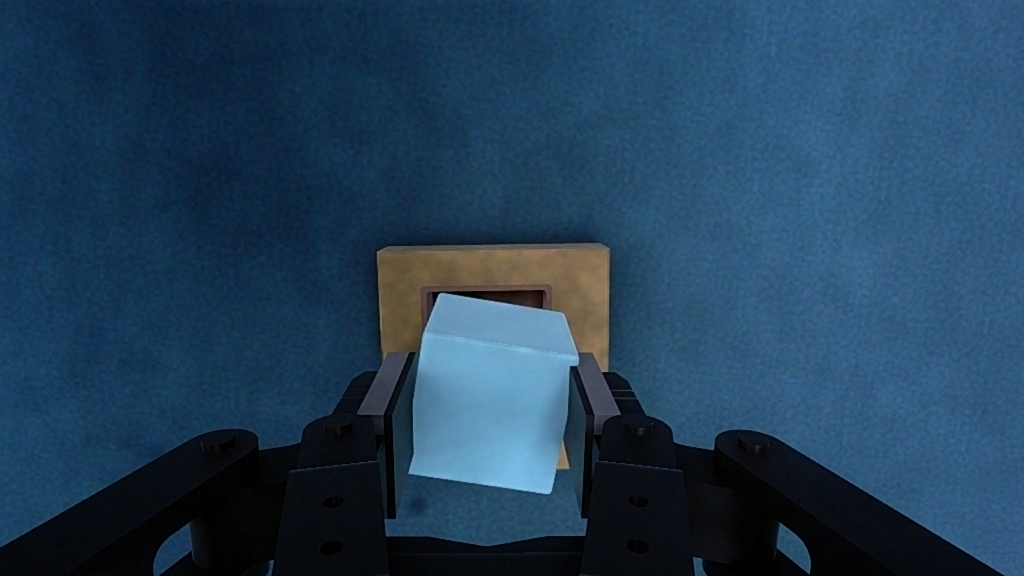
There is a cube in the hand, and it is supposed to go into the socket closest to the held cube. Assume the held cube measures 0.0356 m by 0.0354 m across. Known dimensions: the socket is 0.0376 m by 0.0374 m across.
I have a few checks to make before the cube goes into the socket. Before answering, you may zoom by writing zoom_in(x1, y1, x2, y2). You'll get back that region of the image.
zoom_in(380, 240, 600, 460)
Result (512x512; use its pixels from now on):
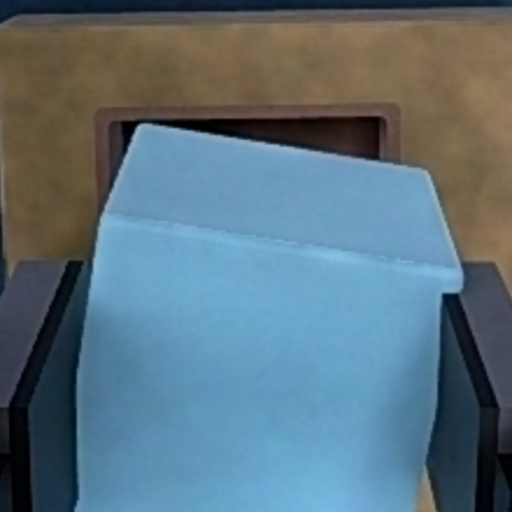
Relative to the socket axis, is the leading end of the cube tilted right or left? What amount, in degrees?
0.0°
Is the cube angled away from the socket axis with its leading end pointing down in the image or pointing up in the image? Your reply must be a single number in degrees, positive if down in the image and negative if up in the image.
-4.9
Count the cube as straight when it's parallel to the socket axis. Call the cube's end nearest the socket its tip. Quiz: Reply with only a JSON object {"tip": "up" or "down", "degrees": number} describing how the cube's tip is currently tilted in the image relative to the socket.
{"tip": "up", "degrees": 4.9}
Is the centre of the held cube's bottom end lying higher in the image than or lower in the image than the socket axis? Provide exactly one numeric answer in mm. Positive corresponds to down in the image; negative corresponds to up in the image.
-1.5
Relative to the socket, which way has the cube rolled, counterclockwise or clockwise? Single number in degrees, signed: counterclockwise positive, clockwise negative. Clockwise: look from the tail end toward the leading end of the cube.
-10.6
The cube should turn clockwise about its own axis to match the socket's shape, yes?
No
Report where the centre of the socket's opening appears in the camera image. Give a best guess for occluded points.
[250, 253]
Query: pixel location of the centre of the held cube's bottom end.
[260, 281]
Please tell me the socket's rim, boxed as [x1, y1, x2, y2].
[107, 116, 388, 387]
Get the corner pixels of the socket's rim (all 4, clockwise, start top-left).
[107, 120], [387, 116], [388, 382], [117, 387]
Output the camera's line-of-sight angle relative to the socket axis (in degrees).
14.6°
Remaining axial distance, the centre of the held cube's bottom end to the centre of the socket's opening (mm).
Unclear when looking along the axis: about 6 to 27 mm. A side view would settle it.
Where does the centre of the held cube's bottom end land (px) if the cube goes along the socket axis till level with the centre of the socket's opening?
[262, 242]
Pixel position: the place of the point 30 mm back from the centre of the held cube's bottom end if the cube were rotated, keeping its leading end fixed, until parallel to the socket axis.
[255, 360]
